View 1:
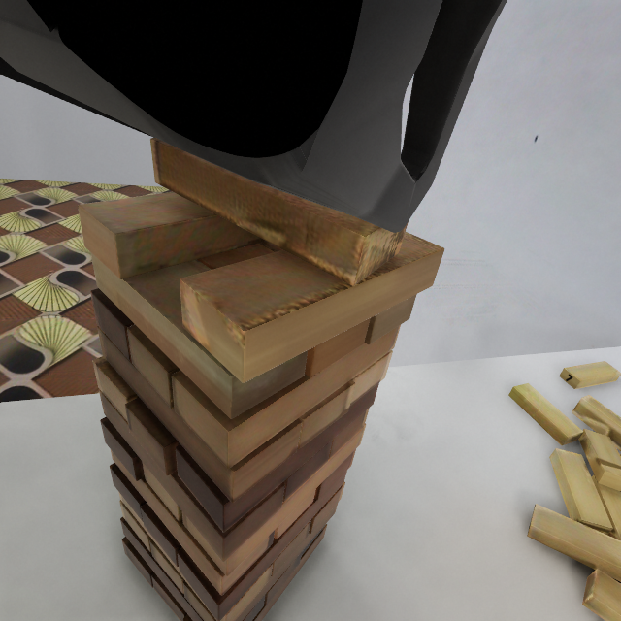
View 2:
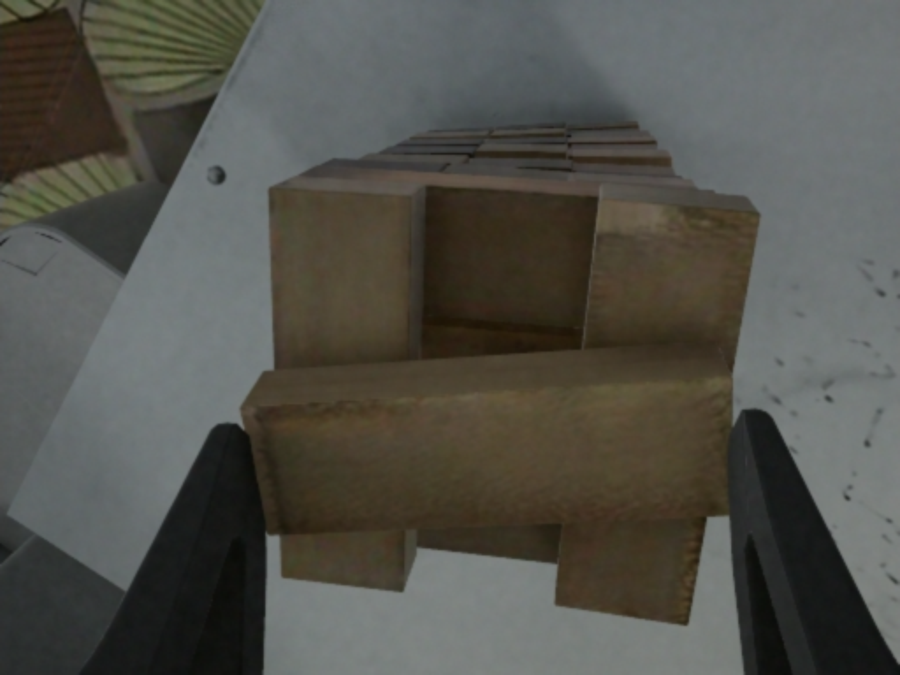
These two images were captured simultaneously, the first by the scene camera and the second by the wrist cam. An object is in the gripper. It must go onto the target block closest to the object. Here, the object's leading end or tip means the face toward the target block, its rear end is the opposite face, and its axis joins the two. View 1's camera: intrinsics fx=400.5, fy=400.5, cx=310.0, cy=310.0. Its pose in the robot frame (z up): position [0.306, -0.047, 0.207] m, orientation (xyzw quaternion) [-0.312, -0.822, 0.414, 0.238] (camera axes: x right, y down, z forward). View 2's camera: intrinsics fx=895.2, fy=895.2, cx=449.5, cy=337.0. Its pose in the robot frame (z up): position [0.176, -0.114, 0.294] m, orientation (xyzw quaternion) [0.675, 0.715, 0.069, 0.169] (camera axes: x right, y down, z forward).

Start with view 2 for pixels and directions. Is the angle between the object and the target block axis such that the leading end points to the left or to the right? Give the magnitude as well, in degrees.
Left, 4°
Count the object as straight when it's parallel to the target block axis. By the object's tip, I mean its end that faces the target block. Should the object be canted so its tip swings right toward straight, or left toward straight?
Right
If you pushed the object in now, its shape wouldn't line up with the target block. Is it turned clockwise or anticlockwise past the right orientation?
It's turned anticlockwise past it.
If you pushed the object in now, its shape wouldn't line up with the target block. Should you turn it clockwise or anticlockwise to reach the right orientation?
Turn it clockwise.
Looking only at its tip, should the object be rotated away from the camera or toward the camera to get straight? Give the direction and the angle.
Away from the camera, 2°
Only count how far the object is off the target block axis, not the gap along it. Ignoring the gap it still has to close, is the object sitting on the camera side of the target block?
Yes
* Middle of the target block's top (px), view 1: (261, 267)
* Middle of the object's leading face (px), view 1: (269, 216)
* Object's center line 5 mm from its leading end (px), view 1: (270, 198)
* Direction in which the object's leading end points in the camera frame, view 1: [-0.14, 0.78, 0.61]
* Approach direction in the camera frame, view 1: [-0.13, 0.83, 0.54]
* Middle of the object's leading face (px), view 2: (489, 420)
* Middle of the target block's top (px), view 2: (497, 391)
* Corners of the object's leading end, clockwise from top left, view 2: (262, 369), (716, 339), (716, 470), (287, 491)
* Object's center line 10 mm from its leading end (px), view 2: (485, 452)
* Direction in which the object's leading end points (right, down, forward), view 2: [0.09, -0.38, 0.92]
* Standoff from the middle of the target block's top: 16 mm
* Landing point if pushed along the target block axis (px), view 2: (498, 382)
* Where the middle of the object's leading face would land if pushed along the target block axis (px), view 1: (265, 266)
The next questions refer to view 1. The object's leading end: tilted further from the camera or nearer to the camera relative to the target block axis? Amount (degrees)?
Further, 5°
